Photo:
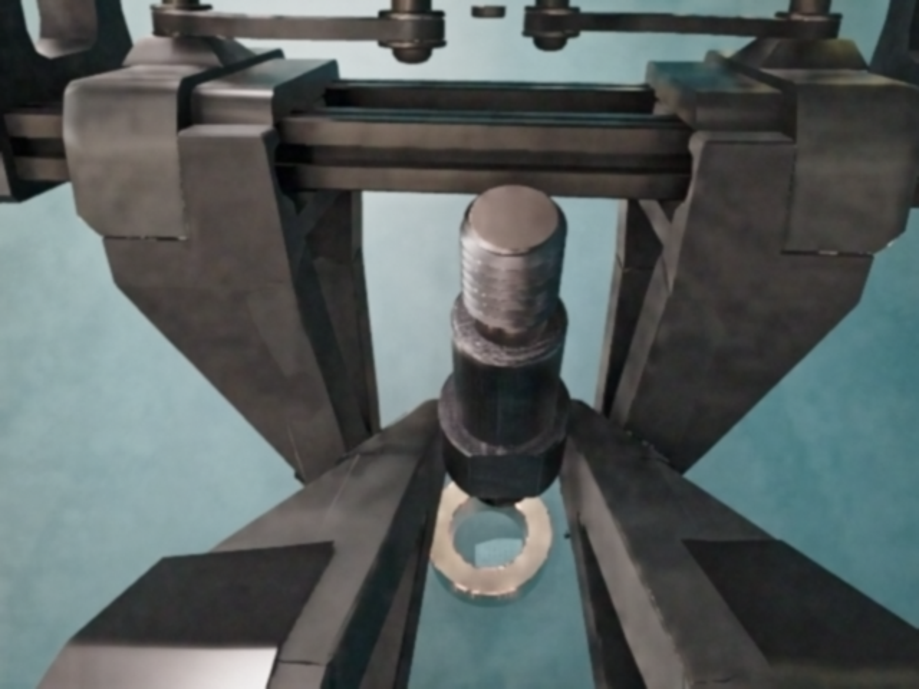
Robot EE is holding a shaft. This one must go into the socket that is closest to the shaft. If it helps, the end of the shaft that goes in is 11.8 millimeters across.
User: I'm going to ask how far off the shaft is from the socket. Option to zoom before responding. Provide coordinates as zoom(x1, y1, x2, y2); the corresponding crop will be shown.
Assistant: zoom(360, 290, 620, 550)
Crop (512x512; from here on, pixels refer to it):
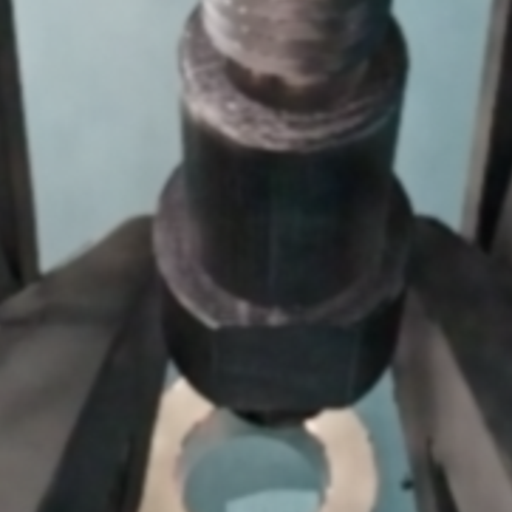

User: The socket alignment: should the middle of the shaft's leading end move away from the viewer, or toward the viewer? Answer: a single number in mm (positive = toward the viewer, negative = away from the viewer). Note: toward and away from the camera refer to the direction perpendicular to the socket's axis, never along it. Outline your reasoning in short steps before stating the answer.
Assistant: Leading end at (274, 373), socket at (252, 473)
Gap along the axis ≈ 20.5 mm
Pushed straight in, it lands at (273, 452)
Its miss has a component of 21.3 px away from the viewer
Scale that way ≈ 9.6 px/mm
Offset = 21.3 / 9.6 = 2.2 mm
So: 2.2

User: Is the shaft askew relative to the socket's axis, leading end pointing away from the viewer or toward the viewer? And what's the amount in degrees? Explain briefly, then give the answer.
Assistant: If it were straight, the shaft would be seen about 23° from end-on
It's seen about 25° from end-on
Its tail end leans 25 - 23 = 2° away from the viewer, so its leading end points toward the viewer
So: 2° toward

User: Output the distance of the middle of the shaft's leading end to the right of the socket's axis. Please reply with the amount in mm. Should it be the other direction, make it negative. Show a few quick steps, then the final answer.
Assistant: Leading end at (274, 373), socket at (252, 473)
Gap along the axis ≈ 20.5 mm
Pushed straight in, it lands at (273, 452)
Its miss has a component of 21.5 px to the right
Scale that way ≈ 9.94 px/mm
Offset = 21.5 / 9.94 = 2.2 mm
So: 2.2
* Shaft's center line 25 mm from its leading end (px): (281, 233)
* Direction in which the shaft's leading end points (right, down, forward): [0.02, 0.57, 0.82]
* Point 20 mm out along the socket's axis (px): (250, 398)
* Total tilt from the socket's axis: 3°
